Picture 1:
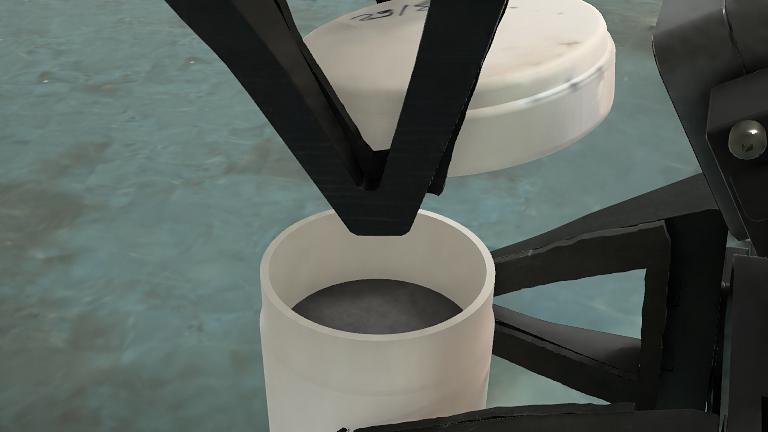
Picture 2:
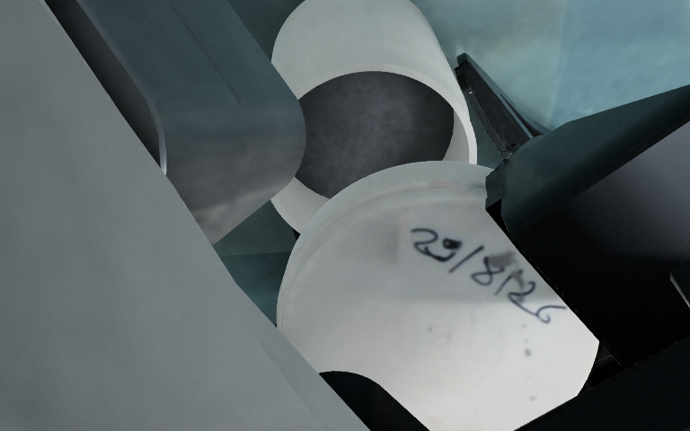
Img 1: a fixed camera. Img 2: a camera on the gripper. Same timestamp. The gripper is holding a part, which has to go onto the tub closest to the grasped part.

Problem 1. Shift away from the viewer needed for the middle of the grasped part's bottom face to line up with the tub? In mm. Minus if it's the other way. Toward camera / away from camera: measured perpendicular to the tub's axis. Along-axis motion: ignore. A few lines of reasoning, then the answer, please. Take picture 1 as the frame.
Picture 1: leading end at (452, 107), tub at (377, 264)
Picture 2: leading end at (434, 299), tub at (369, 165)
Let g be the gap along the axis, d the offset away from picture 1's camera, and s the offset to the right in picture 1
s ≈ 14.7 mm
In picture 1 it looks 31.5 mm out along the axis: 0.82 g + 0.57 d - 0.03 s = 31.5
In picture 2 it looks 29.4 mm out along the axis: 0.48 g - 0.61 d + 0.63 s = 29.4
Solving: g = 40.0 mm, d = -1.5 mm
Answer: 1.5
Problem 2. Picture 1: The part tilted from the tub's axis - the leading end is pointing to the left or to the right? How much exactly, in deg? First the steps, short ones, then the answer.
Leading end at (452, 107)
10 mm back along its center line: (447, 59)
If it were straight, that would be at (454, 59)
The difference has a component of 7.6 px to the left
At about 5.16 px/mm, that's 7.6 / 5.16 = 1.5 mm
Its rear end leans asin(1.5 / 10) = 9° that way, so its leading end points to the right
Answer: right, 9°
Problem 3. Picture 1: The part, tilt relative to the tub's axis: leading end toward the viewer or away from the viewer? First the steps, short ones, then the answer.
If it were straight, the part would be seen about 66° from end-on
It's seen about 68° from end-on
Its rear end leans 68 - 66 = 2° away from the viewer, so its leading end points toward the viewer
Answer: toward
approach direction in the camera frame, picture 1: [-0.01, 0.85, 0.53]
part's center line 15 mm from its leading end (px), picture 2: (438, 341)
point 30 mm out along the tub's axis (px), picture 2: (379, 233)
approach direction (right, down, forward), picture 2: [-0.04, -0.54, 0.84]
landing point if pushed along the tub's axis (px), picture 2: (411, 199)
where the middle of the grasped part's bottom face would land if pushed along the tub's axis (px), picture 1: (442, 270)
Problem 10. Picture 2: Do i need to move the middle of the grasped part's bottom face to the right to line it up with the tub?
no
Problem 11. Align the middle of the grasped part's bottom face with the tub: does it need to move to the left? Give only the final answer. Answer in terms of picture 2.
yes
